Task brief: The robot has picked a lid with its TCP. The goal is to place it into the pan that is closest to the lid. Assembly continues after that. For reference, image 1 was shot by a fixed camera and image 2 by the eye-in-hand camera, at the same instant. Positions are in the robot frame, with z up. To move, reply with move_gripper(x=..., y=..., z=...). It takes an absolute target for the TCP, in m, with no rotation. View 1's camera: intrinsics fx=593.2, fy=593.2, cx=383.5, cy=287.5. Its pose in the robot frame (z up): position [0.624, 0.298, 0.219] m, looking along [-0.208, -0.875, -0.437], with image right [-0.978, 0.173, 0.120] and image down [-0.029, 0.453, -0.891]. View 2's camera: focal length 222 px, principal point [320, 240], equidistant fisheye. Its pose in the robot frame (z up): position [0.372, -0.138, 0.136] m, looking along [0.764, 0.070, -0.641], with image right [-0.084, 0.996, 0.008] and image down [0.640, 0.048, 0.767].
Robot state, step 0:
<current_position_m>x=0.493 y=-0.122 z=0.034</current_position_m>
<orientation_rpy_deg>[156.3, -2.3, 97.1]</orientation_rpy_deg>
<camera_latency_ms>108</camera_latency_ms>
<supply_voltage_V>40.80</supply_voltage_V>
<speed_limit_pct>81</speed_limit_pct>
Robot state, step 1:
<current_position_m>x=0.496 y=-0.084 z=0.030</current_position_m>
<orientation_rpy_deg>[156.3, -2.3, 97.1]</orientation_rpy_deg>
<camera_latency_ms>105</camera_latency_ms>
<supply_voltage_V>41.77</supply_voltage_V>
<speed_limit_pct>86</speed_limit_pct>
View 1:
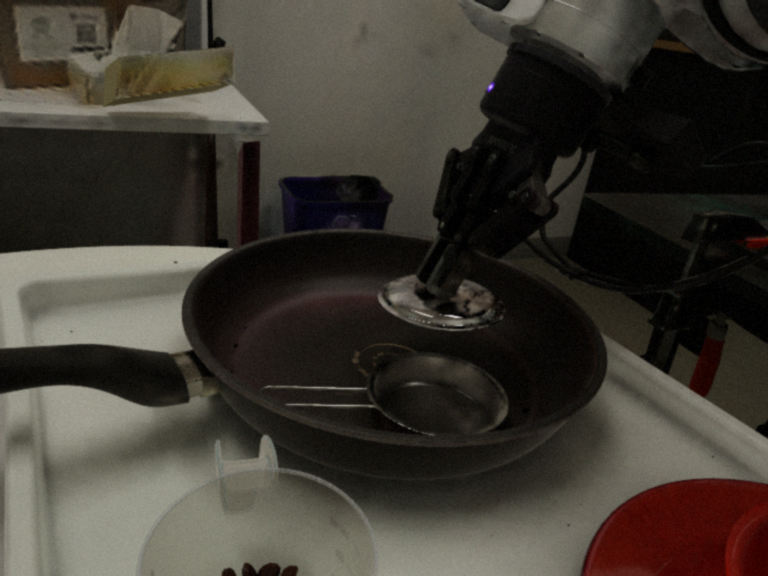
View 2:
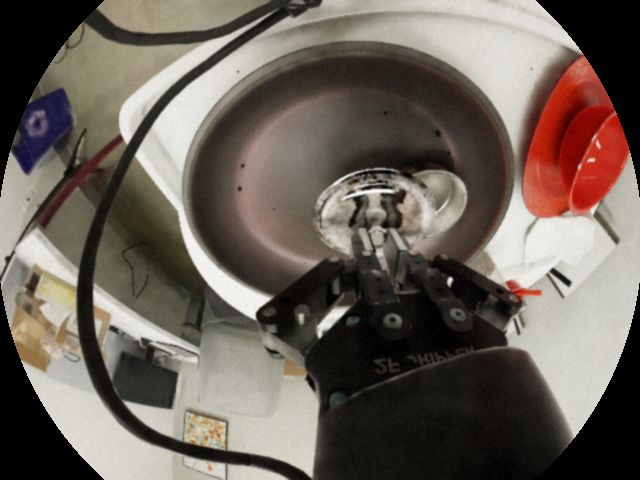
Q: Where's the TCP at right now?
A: x=0.496 y=-0.084 z=0.030
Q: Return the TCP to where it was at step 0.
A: move_gripper(x=0.493, y=-0.122, z=0.034)
